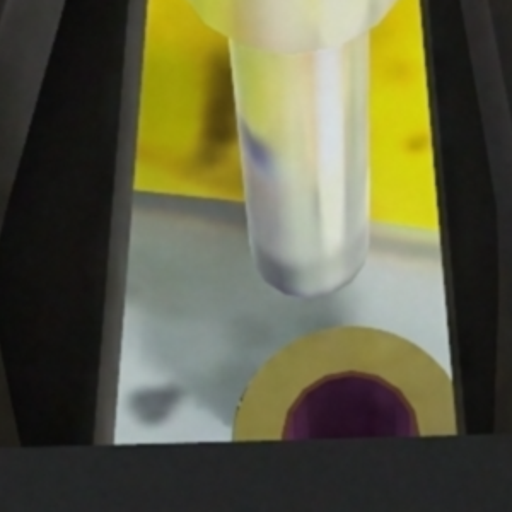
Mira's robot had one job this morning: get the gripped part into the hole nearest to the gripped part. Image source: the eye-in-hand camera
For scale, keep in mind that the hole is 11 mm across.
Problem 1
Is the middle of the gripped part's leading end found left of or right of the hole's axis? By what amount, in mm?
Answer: Left, 3 mm
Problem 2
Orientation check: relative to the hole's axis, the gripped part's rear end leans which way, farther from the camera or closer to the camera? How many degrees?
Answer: Farther, 1.3°
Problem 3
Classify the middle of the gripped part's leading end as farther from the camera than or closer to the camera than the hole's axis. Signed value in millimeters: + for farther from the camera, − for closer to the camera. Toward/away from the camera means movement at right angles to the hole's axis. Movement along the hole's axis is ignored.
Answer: +6
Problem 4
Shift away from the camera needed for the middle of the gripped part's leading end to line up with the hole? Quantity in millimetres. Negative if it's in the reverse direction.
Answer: -6
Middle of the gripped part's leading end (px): [309, 247]
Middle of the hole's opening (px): [350, 436]
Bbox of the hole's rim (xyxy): [288, 377, 412, 498]
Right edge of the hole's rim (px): [414, 434]
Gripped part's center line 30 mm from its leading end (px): [299, 39]
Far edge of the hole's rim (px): [349, 375]
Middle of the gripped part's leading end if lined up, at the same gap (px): [349, 313]
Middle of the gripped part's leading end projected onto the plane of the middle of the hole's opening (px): [313, 372]
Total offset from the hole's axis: 7 mm
